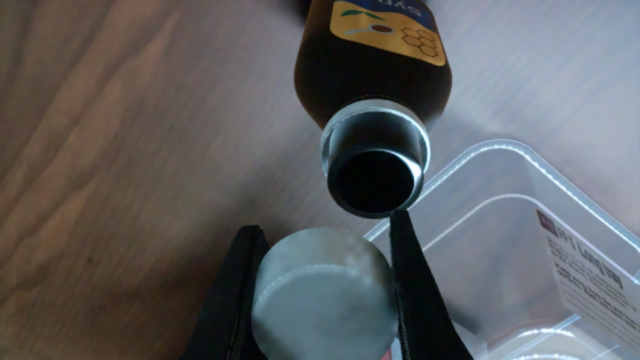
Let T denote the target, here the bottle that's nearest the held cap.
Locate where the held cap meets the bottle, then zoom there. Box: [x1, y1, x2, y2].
[200, 20, 540, 360]
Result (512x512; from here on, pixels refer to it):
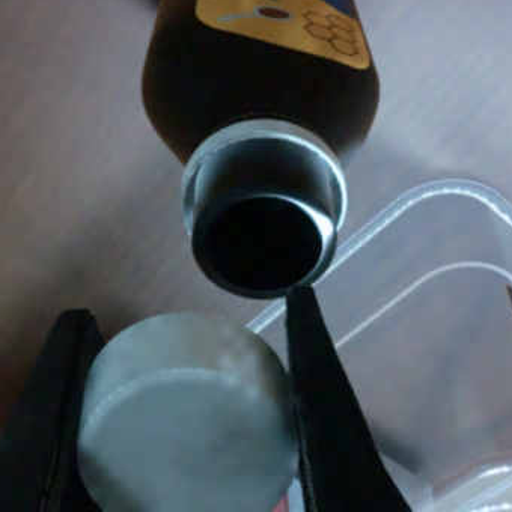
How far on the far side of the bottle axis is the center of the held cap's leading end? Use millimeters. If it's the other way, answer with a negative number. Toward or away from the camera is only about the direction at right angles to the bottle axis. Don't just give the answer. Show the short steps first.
Leading end at (187, 401), bottle at (263, 245)
Gap along the axis ≈ 29.1 mm
Pushed straight on, it lands at (196, 279)
Its miss has a component of 35.8 px farther from the camera
Scale that way ≈ 4.64 px/mm
Offset = 35.8 / 4.64 = 7.7 mm
Answer: 7.7
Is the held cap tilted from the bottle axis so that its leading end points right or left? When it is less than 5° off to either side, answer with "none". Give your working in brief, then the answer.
Leading end at (187, 401)
10 mm back along its center line: (187, 443)
If it were straight, that would be at (183, 453)
The difference has a component of 3.9 px right
At about 7.22 px/mm, that's 3.9 / 7.22 = 0.5 mm
Its rear end leans asin(0.5 / 10) = 3° that way, so its leading end points left
Answer: none
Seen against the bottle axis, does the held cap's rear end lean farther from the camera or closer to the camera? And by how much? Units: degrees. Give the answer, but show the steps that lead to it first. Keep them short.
If it were straight, the held cap would be seen about 46° from end-on
It's seen about 36° from end-on
Its rear end leans 46 - 36 = 10° closer to the camera, so its leading end points farther from the camera
Answer: 10° closer
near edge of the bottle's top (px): (267, 182)
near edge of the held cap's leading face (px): (186, 311)
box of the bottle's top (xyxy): [190, 183, 337, 302]
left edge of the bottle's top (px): (189, 243)
